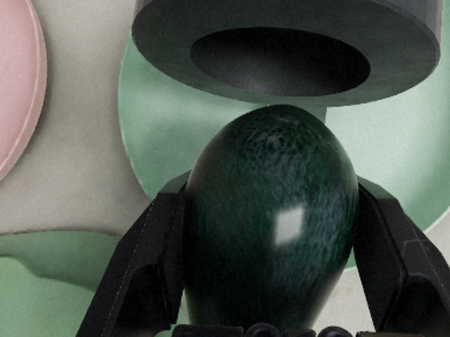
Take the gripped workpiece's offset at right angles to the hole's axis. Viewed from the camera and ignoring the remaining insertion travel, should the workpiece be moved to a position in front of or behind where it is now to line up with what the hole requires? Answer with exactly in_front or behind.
in_front
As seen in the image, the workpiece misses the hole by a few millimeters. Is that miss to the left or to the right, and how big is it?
To the right, 6 mm
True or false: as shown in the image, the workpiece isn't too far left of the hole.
True
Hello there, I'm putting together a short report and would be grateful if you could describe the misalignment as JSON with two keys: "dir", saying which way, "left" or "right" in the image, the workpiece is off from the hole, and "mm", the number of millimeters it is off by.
{"dir": "right", "mm": 6}
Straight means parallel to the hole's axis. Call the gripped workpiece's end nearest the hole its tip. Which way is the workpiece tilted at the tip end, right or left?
Right
